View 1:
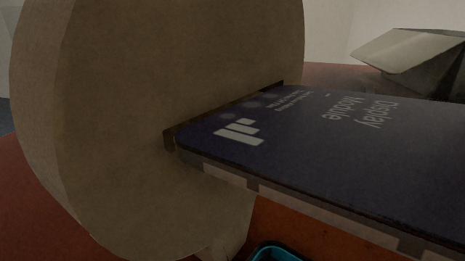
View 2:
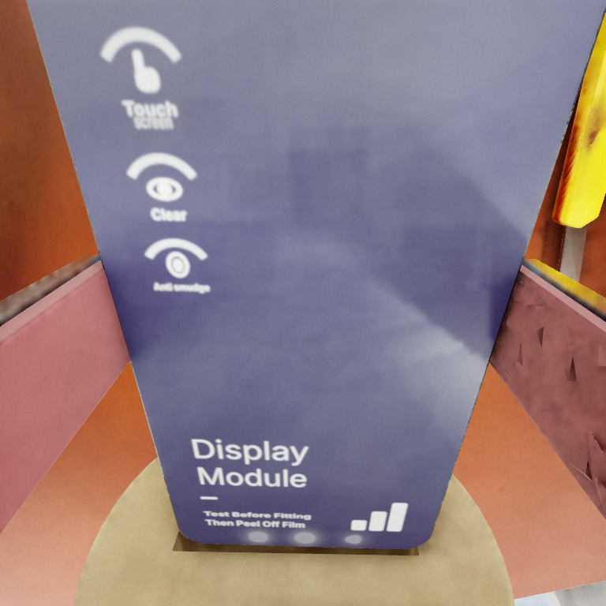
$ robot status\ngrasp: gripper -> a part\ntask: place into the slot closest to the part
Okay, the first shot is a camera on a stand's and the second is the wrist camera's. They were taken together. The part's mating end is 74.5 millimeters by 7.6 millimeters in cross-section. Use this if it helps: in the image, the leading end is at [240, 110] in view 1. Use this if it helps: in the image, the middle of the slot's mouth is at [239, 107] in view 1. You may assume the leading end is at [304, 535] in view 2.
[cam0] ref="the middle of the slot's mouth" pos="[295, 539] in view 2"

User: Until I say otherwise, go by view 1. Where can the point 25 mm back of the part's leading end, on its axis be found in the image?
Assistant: [303, 123]

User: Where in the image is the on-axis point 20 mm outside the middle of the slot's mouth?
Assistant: [286, 120]

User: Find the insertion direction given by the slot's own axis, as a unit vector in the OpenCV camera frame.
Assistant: [-0.80, -0.28, 0.53]

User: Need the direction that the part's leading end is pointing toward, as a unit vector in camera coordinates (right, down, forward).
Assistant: [-0.80, -0.21, 0.56]

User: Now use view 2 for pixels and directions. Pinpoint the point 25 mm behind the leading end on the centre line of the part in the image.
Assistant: [305, 487]

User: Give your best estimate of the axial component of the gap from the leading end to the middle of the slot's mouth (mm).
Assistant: 2.2

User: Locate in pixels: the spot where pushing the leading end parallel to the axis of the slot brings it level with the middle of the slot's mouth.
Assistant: [304, 539]

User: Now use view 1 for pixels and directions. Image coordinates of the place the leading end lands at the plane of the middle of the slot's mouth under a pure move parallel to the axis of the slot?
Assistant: [236, 109]

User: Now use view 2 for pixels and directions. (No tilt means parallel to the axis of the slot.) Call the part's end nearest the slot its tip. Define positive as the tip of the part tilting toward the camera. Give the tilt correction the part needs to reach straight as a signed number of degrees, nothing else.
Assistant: 4

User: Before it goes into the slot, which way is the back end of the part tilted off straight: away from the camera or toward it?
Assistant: The back end is tilted 4° toward the camera.

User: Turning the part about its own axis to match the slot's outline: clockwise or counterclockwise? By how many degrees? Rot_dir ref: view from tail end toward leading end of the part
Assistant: 0 deg

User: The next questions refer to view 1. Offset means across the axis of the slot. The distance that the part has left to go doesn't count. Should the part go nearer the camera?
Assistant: No

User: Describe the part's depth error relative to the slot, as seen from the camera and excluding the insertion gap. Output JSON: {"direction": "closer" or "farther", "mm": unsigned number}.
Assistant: {"direction": "closer", "mm": 2.3}
